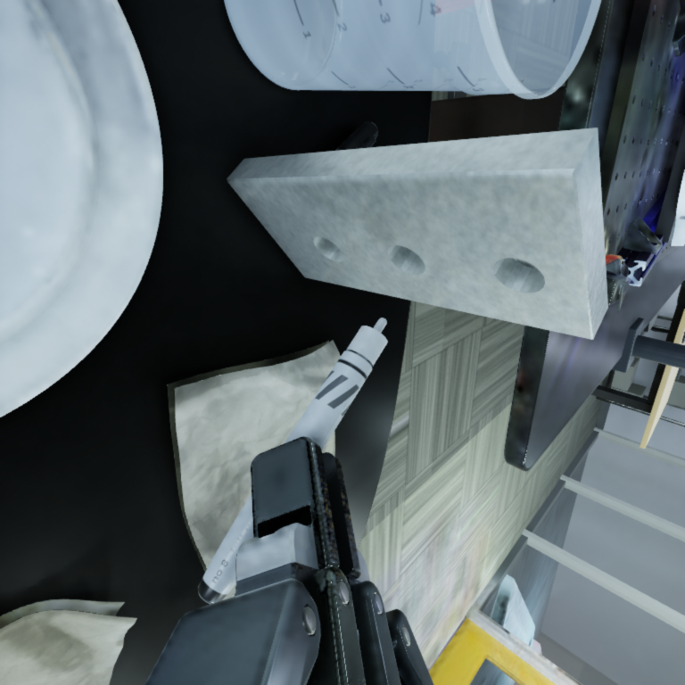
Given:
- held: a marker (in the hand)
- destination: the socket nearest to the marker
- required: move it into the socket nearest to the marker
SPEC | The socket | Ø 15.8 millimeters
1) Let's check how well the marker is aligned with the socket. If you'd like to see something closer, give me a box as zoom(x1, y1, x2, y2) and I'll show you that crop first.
zoom(270, 190, 480, 400)
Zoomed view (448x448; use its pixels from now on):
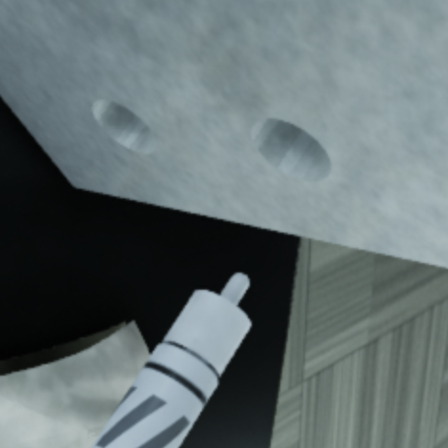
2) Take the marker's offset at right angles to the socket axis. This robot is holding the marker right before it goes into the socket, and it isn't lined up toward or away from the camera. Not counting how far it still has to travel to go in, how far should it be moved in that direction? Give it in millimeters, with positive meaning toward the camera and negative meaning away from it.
+2 mm
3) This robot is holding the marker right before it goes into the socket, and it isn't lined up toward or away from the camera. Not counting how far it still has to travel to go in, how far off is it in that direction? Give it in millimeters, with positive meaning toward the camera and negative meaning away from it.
-2 mm
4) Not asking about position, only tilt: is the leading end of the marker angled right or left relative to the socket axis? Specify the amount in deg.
0 degrees
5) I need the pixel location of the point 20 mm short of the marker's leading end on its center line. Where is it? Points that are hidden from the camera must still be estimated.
(183, 371)
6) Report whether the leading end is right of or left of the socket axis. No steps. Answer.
right
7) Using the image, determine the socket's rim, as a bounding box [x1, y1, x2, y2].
[251, 117, 331, 181]
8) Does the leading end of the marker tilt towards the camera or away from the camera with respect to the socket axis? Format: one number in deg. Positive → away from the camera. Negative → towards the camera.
0
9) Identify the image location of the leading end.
(244, 275)
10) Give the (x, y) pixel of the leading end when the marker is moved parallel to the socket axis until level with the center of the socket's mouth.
(311, 171)
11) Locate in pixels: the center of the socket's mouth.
(290, 150)
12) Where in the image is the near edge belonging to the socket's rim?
(303, 129)
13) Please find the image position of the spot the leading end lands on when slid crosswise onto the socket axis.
(221, 254)
